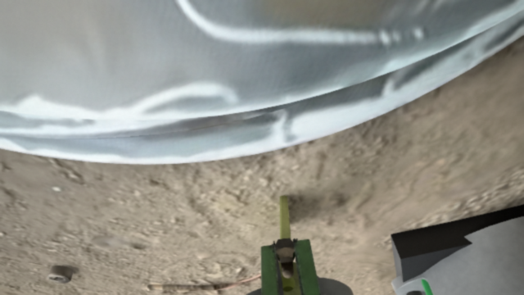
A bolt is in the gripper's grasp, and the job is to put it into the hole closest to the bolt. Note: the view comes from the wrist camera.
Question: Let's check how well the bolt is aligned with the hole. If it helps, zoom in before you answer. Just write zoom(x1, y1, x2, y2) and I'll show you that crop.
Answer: zoom(250, 195, 350, 295)
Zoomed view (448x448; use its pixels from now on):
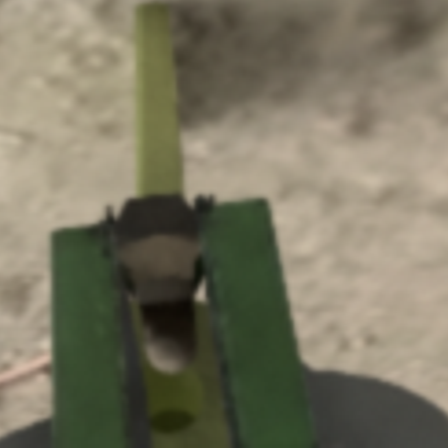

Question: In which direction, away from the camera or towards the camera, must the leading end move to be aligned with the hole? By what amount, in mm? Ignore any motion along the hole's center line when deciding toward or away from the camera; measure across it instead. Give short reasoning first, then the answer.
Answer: Leading end at [171, 350], hole at [166, 395]
Gap along the axis ≈ 2.5 mm
Pushed straight in, it lands at [173, 359]
Its miss has a component of 35.1 px away from the camera
Scale that way ≈ 8.62 px/mm
Offset = 35.1 / 8.62 = 4.1 mm
=> 4.1 mm towards

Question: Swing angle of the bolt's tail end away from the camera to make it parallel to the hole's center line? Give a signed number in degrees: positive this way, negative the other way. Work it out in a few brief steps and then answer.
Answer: If it were straight, the bolt would be seen about 24° from end-on
It's seen about 27° from end-on
Its tail end leans 27 - 24 = 3° away from the camera, so its leading end points towards the camera
=> -3

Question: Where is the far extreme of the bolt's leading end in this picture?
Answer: [168, 325]

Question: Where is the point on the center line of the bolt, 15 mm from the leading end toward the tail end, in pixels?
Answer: [164, 283]

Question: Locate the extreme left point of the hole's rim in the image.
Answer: [129, 400]

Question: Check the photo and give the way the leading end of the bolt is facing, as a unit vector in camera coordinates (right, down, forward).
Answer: [0.11, 0.74, 0.66]

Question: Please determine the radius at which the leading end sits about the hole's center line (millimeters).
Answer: 4.3
